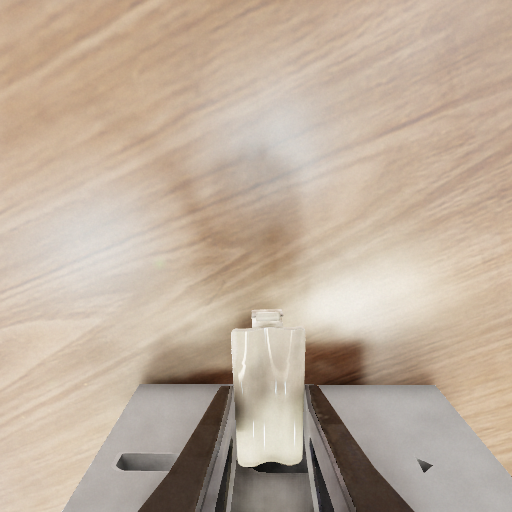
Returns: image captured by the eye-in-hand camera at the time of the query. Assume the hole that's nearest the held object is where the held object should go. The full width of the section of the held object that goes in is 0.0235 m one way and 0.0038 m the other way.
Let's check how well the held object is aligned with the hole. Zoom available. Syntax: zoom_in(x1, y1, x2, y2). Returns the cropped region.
zoom_in(130, 250, 390, 510)
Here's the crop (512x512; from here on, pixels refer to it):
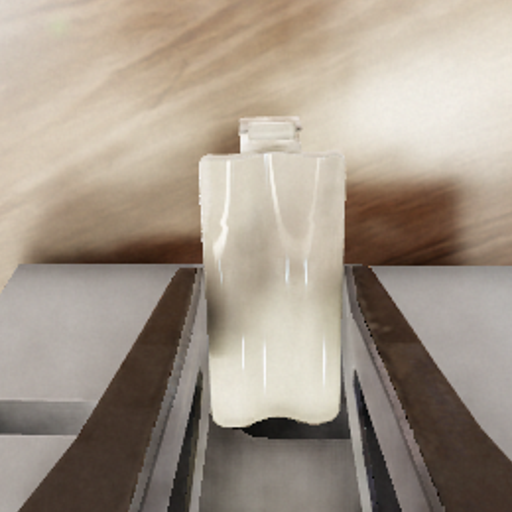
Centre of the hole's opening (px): (306, 420)
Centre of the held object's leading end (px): (275, 423)
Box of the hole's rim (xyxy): [237, 402, 375, 439]
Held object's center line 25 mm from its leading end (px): (274, 313)
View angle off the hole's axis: 36.5°
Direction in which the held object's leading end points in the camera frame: [0.02, 0.97, 0.26]
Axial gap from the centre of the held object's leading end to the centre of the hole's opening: 3.3 mm
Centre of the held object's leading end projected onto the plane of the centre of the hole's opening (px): (275, 436)
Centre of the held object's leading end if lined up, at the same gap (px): (306, 407)
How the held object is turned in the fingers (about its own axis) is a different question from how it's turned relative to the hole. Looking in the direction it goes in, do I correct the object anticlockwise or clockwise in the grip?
clockwise
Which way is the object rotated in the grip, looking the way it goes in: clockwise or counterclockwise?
counterclockwise
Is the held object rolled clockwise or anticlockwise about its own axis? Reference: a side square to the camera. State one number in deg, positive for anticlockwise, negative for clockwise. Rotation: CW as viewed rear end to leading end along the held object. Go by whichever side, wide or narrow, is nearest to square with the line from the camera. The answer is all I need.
4.1
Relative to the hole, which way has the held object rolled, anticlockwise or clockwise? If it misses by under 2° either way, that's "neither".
Anticlockwise
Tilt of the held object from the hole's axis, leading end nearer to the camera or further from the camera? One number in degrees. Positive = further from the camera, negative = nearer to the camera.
-0.9
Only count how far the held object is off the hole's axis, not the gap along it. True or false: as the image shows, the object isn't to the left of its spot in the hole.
False
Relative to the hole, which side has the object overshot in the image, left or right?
Left
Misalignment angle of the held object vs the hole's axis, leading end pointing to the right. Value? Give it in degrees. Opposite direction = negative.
0.2
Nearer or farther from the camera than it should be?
nearer
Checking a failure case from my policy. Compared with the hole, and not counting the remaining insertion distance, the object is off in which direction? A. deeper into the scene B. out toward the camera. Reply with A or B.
B
